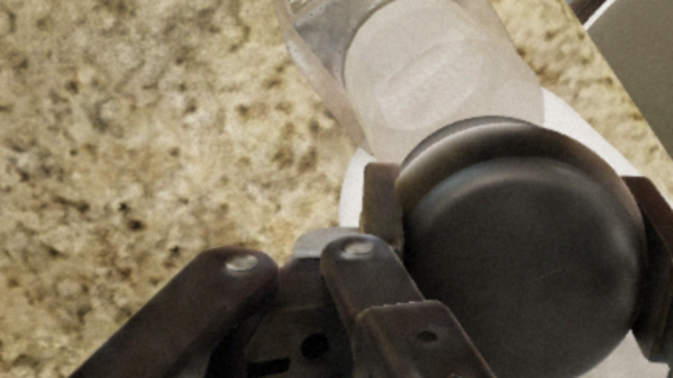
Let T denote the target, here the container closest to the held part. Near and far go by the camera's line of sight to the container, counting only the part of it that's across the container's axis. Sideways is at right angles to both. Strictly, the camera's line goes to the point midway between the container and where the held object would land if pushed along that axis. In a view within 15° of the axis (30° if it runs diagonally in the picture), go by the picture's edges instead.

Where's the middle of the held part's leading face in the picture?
[487, 217]
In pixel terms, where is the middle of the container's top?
[459, 125]
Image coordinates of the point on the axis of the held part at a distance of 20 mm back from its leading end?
[500, 244]
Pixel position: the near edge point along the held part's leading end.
[431, 133]
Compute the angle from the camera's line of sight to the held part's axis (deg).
18
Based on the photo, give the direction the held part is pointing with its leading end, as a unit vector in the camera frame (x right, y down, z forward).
[0.06, -0.26, 0.96]
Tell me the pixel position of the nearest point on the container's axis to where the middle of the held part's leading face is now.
[474, 147]
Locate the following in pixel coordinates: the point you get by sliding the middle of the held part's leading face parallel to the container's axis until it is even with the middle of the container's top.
[472, 192]
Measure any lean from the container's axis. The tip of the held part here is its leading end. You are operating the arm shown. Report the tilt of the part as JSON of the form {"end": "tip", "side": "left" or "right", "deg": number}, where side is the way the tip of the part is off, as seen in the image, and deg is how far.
{"end": "tip", "side": "right", "deg": 2}
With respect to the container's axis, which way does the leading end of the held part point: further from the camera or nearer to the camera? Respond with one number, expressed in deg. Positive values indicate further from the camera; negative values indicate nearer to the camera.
17
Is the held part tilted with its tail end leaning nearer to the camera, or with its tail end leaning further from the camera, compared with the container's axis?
Nearer
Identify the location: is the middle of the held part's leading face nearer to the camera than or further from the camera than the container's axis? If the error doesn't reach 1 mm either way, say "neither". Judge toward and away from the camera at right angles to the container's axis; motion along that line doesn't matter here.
Further
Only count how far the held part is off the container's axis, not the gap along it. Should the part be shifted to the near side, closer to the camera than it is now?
Yes
